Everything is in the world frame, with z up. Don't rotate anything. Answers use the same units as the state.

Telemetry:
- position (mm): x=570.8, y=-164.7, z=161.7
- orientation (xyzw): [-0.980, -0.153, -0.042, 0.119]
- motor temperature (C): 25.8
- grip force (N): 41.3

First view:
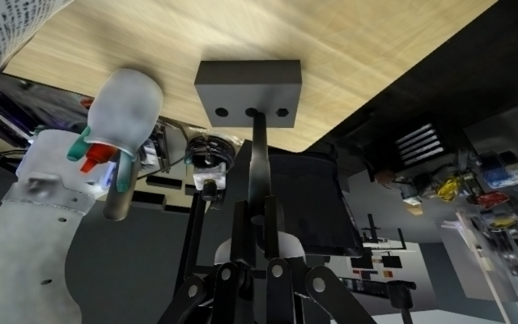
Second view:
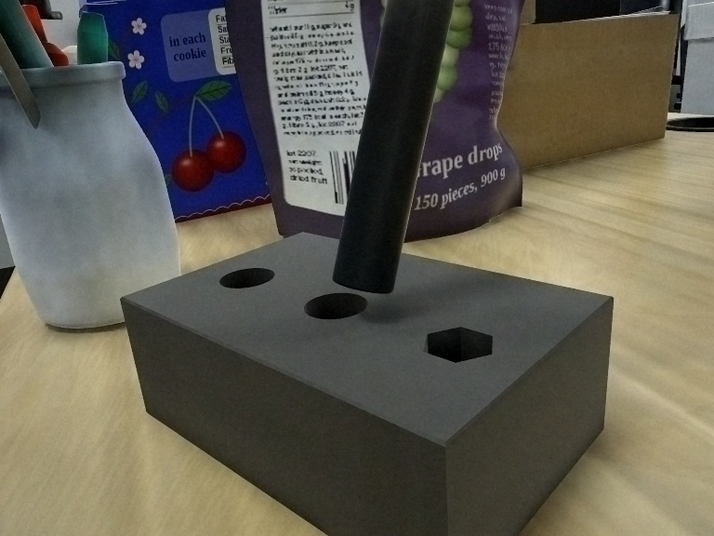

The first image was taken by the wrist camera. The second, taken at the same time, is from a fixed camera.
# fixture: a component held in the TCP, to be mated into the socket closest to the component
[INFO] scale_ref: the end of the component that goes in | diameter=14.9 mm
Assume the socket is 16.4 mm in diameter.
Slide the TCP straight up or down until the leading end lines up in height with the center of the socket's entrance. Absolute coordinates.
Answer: x=570.8, y=-164.7, z=154.3
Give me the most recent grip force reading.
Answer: 41.3 N
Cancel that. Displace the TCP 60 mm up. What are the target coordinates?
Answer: x=570.8, y=-164.7, z=221.7
